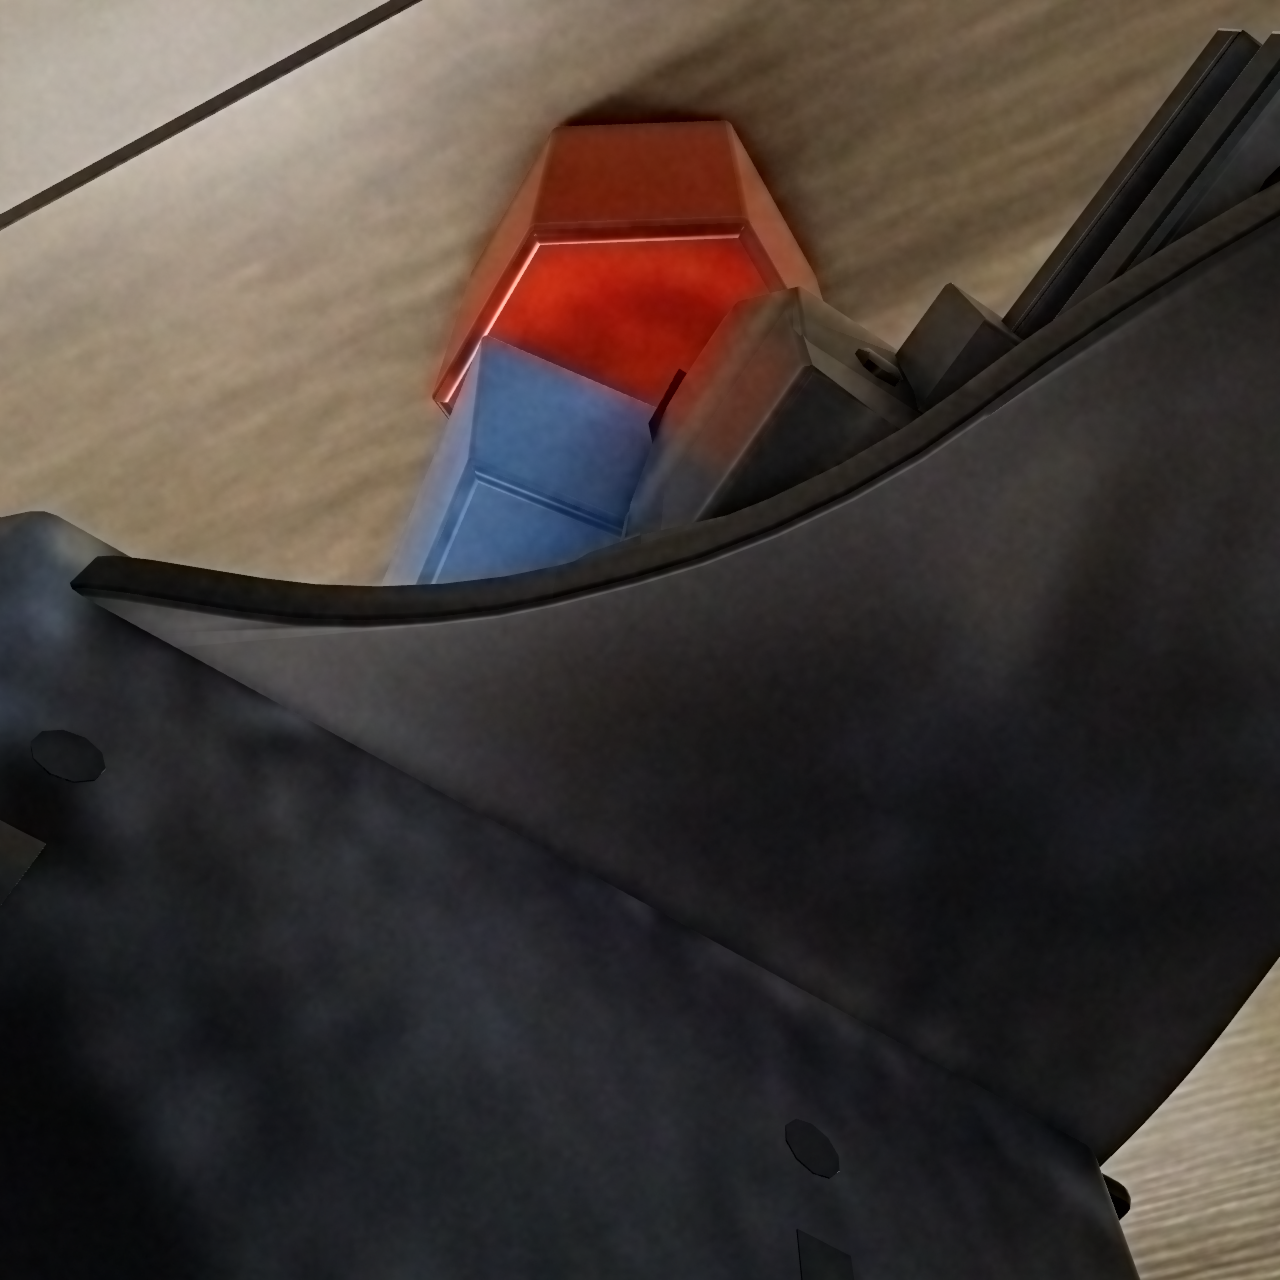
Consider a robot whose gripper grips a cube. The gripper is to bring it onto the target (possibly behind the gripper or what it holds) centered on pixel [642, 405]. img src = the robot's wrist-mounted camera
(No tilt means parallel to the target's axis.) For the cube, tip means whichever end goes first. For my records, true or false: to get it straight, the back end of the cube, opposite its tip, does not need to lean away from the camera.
False

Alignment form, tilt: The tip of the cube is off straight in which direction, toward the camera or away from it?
The tip is off straight by 6° away from the camera.

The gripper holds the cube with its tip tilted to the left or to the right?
The tip is tilted to the left.

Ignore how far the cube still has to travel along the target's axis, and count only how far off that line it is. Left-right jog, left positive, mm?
-4.7 mm
